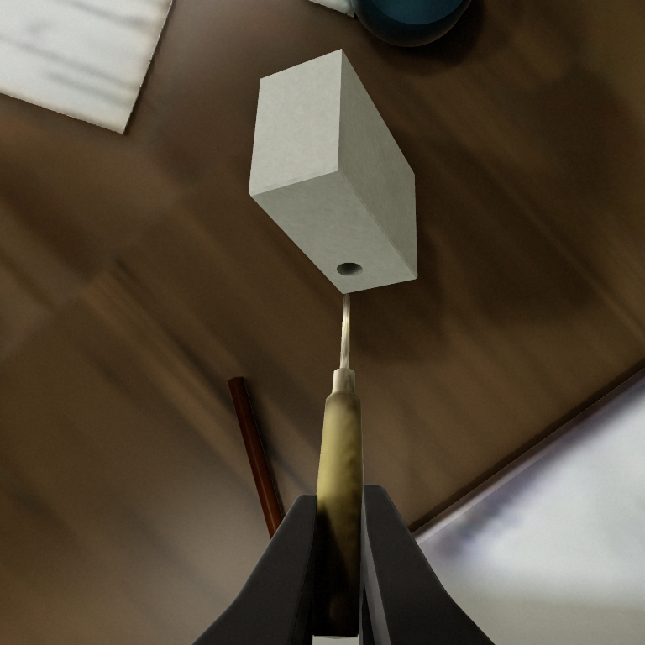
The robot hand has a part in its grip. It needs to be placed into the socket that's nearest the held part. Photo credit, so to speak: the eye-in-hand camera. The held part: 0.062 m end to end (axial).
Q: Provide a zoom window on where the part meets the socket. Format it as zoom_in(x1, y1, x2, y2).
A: zoom_in(200, 190, 460, 450)
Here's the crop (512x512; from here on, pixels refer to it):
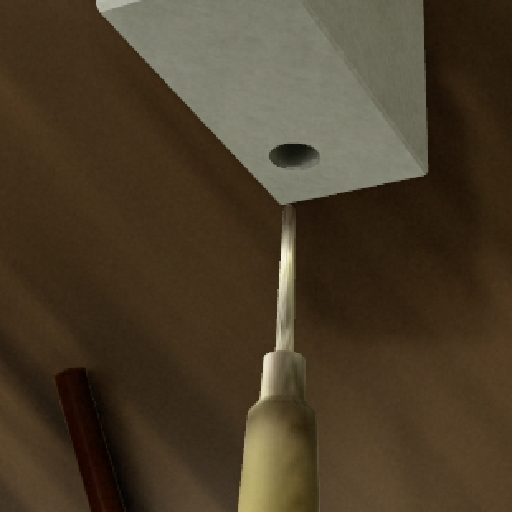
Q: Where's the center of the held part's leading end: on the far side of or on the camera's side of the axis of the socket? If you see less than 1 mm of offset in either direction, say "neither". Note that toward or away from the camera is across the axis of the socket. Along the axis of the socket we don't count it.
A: Camera's side
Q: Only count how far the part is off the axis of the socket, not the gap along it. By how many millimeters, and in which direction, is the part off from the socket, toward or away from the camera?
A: 5.5 mm toward the camera
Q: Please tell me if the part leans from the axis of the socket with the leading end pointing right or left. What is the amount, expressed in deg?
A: 0°
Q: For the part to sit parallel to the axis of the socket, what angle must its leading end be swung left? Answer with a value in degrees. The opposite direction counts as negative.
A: 0
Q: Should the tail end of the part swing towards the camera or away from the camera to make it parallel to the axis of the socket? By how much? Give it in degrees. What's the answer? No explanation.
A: Towards, 1°
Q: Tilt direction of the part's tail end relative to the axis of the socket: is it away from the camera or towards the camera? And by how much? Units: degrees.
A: Away, 1°
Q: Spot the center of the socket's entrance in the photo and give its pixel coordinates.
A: (294, 157)
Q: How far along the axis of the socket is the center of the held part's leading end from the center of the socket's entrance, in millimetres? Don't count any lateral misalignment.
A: 8.8 mm
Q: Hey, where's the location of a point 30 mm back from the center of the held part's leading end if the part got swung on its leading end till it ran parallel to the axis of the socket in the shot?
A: (282, 494)
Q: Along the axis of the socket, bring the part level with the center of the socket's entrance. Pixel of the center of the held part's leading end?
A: (291, 129)
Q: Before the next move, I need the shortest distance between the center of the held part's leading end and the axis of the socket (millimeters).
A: 5.6 mm
